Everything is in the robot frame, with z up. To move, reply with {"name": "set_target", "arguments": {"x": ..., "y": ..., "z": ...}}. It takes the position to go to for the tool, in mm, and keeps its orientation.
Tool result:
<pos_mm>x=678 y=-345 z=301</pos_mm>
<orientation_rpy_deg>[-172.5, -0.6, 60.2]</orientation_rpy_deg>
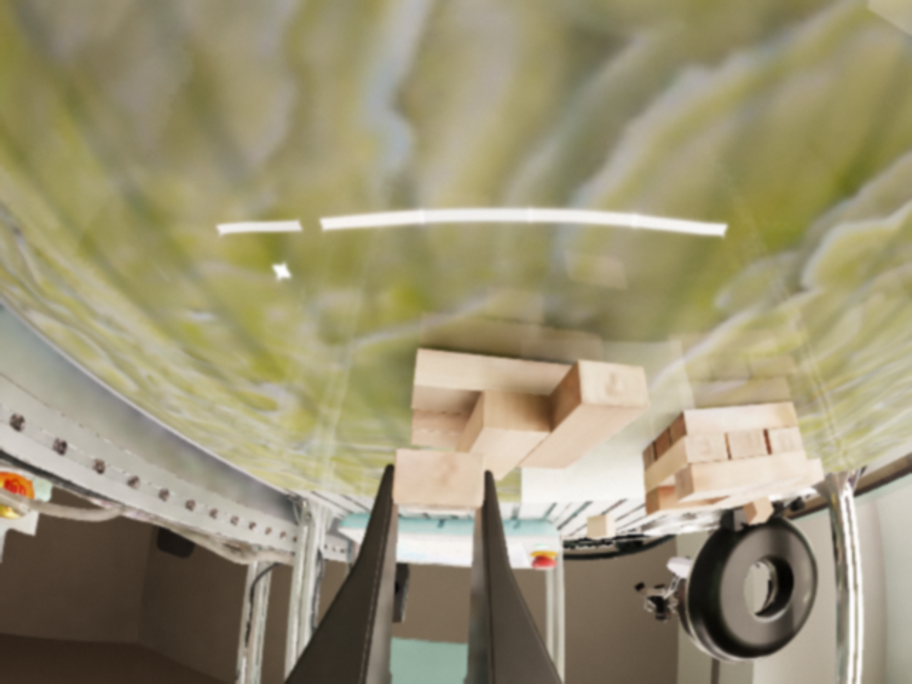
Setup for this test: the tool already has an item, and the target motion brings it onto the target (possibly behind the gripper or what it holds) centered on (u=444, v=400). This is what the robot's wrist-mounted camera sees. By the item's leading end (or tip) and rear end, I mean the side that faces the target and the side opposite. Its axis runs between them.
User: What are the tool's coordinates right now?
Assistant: x=678 y=-345 z=301
